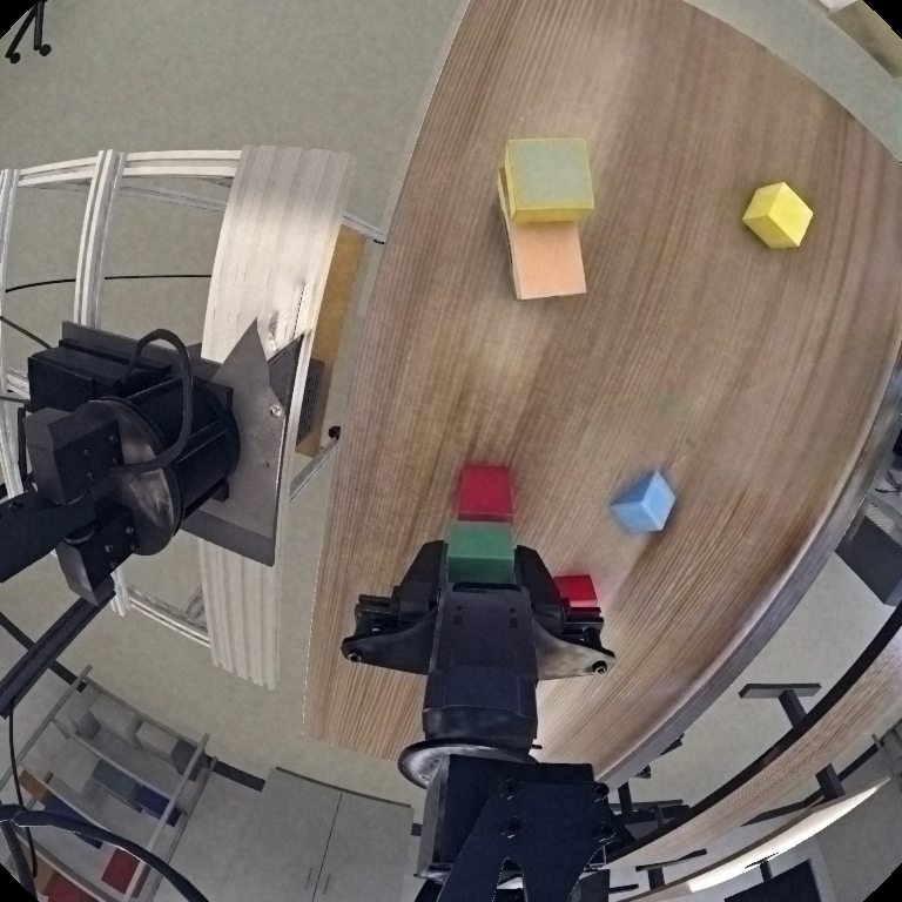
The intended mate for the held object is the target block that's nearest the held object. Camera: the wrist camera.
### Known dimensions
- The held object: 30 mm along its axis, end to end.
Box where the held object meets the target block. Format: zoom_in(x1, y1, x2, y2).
zoom_in(420, 490, 550, 620)
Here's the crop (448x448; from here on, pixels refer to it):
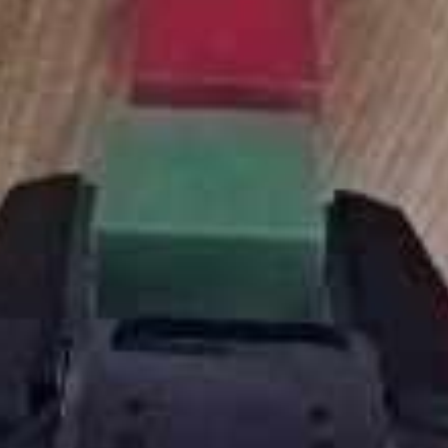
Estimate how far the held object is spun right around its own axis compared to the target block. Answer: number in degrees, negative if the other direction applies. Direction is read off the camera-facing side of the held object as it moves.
-1
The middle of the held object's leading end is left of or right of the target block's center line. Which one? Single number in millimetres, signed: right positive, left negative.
-2.0
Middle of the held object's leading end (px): (207, 190)
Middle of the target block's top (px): (221, 160)
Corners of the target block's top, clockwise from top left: (127, 73), (324, 82), (308, 240), (124, 231)
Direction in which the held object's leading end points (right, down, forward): [0.07, -0.37, 0.92]
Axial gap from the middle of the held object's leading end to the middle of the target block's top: 10.9 mm
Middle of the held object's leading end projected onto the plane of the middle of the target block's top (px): (208, 150)
